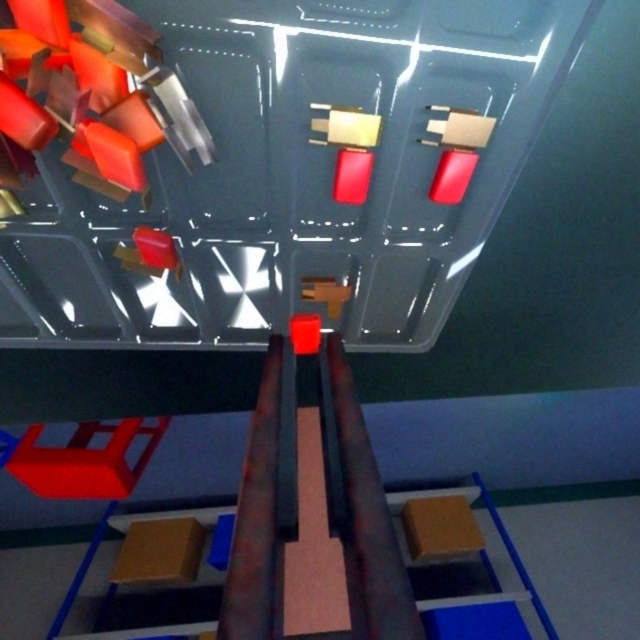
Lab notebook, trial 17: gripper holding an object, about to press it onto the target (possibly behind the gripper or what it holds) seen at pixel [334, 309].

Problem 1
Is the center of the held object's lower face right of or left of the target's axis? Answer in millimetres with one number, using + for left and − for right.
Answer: 9.6
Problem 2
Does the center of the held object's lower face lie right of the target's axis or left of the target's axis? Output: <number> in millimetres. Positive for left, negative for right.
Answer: 9.6
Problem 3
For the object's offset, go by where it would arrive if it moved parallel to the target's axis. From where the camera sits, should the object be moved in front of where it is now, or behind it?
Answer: behind
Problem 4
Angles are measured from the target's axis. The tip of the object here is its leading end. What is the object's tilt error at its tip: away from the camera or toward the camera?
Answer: The tip is off by 7° away from the camera.
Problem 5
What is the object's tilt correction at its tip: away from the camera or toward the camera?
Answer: The tip needs 7° toward the camera.
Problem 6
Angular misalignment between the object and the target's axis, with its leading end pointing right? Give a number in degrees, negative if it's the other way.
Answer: -1
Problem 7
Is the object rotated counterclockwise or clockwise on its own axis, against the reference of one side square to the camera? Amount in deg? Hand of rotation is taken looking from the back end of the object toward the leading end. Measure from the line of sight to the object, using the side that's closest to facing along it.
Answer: clockwise, 2°
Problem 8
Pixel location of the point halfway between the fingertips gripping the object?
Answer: (305, 358)
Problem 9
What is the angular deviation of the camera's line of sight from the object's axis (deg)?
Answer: 34°
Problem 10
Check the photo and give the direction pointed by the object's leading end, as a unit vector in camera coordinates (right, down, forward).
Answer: [-0.08, -0.53, 0.84]
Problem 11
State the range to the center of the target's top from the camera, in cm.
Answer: 8.8 cm
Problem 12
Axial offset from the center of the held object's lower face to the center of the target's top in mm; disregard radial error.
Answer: 13.7 mm
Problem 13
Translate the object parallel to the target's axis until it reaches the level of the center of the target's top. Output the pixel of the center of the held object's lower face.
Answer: (304, 302)
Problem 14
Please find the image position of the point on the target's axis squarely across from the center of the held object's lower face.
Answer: (339, 336)
